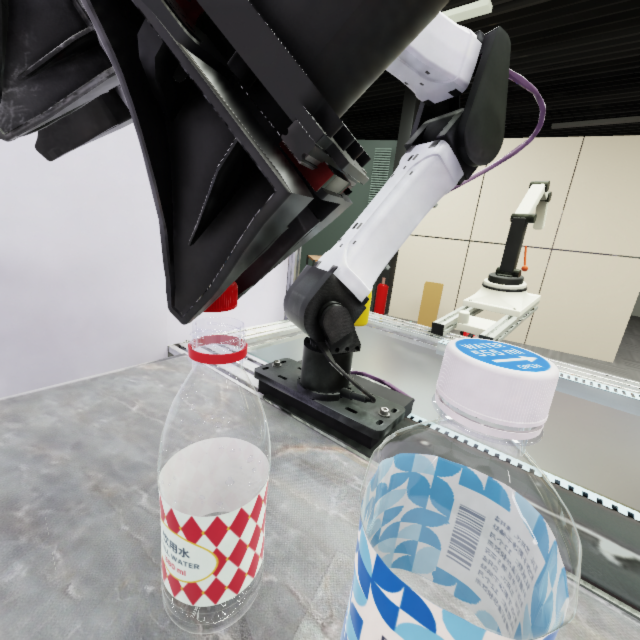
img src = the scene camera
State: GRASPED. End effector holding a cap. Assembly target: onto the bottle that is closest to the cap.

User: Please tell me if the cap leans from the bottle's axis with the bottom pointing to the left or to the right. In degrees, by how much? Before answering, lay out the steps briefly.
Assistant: Bottom at [207, 302]
10 mm back along its center line: [208, 283]
If it were straight, that would be at [207, 282]
The difference has a component of 0.8 px to the right
At about 2.19 px/mm, that's 0.8 / 2.19 = 0.4 mm
Its back end leans asin(0.4 / 10) = 2° that way, so its bottom points to the left
So: 2 degrees left
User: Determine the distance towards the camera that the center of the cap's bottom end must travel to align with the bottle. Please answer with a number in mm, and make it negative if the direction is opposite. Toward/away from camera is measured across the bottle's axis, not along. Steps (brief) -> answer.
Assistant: Bottom at [207, 302], bottle at [218, 323]
Gap along the axis ≈ 8.4 mm
Pushed straight on, it lands at [207, 319]
Its miss has a component of 4.0 px further from the camera
Scale that way ≈ 0.59 px/mm
Offset = 4.0 / 0.59 = 6.8 mm
So: 6.8
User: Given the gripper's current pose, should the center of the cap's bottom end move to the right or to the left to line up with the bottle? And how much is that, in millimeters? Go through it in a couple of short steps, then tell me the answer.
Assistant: Bottom at [207, 302], bottle at [218, 323]
Gap along the axis ≈ 8.4 mm
Pushed straight on, it lands at [207, 319]
Its miss has a component of 11.6 px to the left
Scale that way ≈ 2.14 px/mm
Offset = 11.6 / 2.14 = 5.4 mm
So: 5.4 mm right
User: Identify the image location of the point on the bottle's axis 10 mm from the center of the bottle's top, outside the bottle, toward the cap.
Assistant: [219, 303]
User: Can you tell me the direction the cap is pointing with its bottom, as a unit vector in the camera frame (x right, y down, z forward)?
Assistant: [-0.15, 0.94, 0.31]
